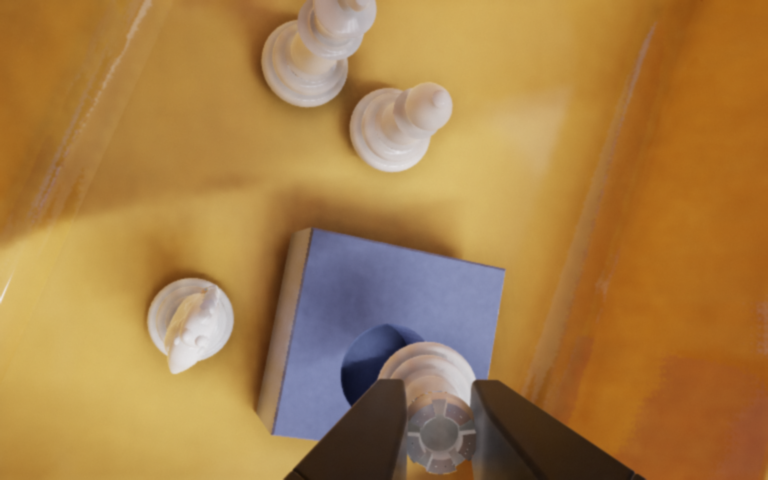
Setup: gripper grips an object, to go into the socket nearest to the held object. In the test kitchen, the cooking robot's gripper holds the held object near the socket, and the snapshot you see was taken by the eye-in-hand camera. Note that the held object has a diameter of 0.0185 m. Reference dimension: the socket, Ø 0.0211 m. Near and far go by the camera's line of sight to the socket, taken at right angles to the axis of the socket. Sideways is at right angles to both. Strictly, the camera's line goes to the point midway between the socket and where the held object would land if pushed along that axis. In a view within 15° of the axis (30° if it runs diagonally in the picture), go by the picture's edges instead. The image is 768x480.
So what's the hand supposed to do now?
Tilt the object's rear end 11° toward the top of the picture and 13° further from the camera, pivoting on its leading end. Then slide it straight in.
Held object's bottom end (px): [425, 390]
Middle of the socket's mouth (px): [388, 373]
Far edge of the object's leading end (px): [470, 412]
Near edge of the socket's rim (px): [345, 354]
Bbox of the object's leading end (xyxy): [375, 340, 475, 439]
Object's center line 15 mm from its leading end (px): [432, 412]
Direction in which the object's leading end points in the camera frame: [-0.02, -0.03, 1.00]
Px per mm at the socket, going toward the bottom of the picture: 4.8
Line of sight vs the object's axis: 14°
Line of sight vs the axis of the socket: 20°
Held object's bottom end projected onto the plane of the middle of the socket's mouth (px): [390, 374]
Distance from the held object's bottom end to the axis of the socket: 0.4 mm
